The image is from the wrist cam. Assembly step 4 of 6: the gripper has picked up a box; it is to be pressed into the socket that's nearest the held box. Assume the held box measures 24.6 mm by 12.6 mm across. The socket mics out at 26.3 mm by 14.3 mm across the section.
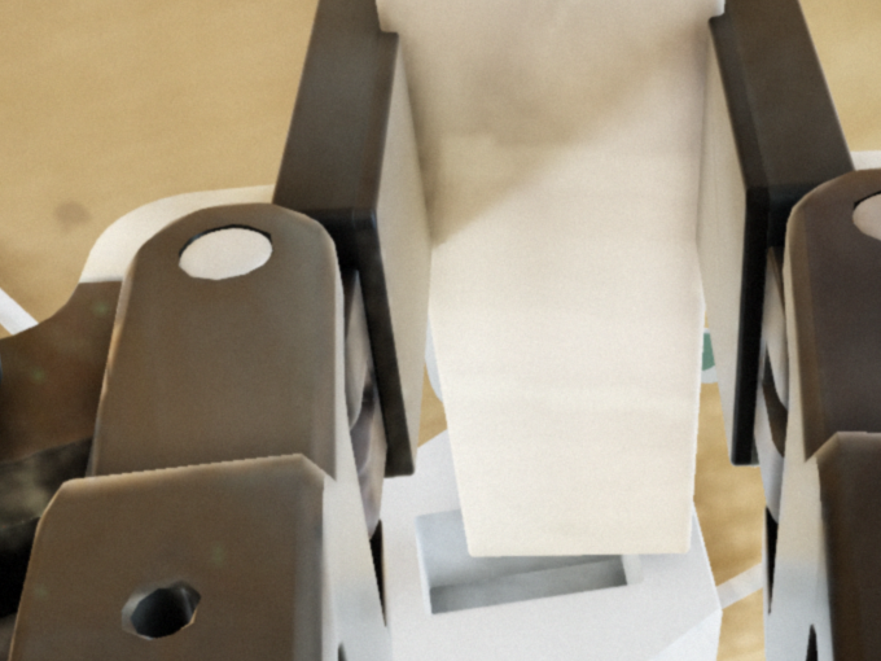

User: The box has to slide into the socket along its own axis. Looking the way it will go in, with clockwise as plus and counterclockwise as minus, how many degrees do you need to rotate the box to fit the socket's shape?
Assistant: -9°
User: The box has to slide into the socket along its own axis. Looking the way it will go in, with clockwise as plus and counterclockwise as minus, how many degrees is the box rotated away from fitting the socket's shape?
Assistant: +9°
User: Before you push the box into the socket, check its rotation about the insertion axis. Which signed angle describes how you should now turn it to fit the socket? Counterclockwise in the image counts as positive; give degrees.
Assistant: +9°
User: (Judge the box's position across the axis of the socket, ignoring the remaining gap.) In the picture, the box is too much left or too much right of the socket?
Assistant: Too much right
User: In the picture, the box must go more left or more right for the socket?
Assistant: More left
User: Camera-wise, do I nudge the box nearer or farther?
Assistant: farther
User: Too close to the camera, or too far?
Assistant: Too close.
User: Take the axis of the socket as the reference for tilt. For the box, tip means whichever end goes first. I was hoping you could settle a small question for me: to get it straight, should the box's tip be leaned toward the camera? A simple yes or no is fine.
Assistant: No
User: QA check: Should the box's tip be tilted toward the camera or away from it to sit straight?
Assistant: The tip should be tilted 2° away from the camera.
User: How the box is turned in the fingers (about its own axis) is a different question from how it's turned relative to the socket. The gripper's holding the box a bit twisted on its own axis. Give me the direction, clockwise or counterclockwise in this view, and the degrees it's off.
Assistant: Clockwise, 2°
